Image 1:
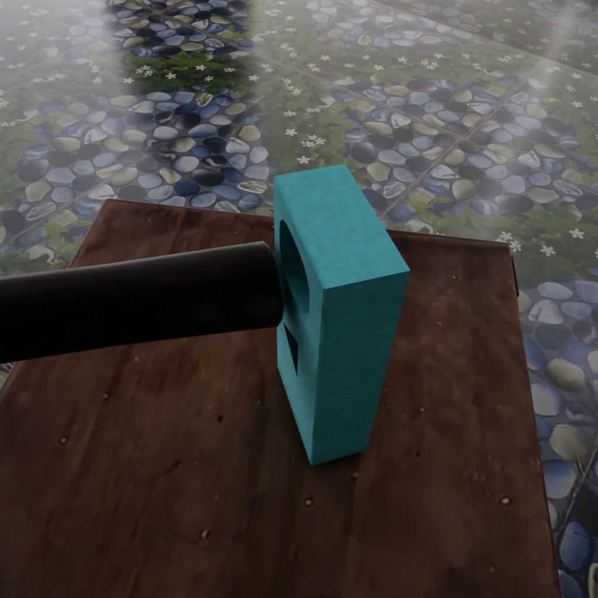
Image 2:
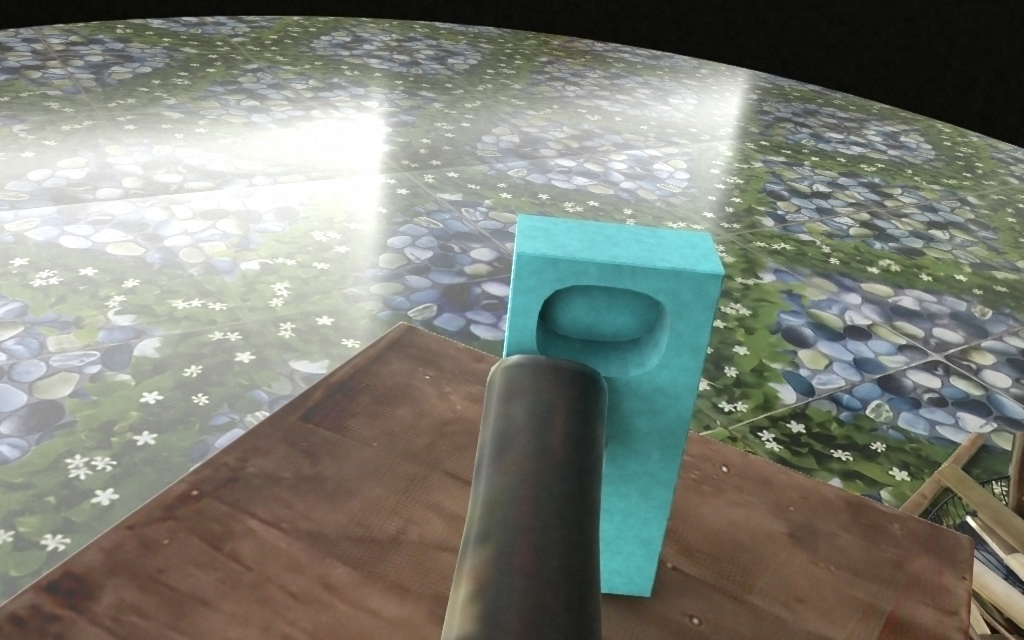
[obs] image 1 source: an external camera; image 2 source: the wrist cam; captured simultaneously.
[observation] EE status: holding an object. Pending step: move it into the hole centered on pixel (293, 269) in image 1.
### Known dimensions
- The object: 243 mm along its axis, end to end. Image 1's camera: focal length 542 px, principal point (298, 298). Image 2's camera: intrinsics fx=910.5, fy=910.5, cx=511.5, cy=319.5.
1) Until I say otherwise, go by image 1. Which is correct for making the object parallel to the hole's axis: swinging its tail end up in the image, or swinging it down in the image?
Down
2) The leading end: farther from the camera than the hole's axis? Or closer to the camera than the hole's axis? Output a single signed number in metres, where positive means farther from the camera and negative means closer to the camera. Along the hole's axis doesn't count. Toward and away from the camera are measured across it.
0.020
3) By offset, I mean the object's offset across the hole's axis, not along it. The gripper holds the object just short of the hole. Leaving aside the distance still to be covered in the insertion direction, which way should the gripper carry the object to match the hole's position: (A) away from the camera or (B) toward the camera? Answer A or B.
B
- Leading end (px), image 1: (275, 282)
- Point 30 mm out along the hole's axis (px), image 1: (193, 290)
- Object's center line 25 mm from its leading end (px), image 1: (199, 293)
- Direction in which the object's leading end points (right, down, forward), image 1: [0.97, -0.14, 0.21]
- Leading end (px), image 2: (546, 393)
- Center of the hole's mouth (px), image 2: (602, 332)
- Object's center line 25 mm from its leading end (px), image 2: (540, 451)
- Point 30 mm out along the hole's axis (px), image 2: (610, 404)
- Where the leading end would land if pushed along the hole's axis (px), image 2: (546, 386)
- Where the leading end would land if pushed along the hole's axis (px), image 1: (283, 281)
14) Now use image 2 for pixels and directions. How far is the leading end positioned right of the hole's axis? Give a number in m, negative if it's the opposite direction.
-0.014
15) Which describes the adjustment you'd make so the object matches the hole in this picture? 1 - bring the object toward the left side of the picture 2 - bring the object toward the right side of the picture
2
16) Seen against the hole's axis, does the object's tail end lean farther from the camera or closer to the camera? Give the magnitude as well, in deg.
3 degrees closer
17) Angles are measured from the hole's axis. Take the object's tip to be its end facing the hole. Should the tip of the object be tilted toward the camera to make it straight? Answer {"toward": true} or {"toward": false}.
{"toward": true}
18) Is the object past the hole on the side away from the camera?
Yes
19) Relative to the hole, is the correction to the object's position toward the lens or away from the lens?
Toward the lens
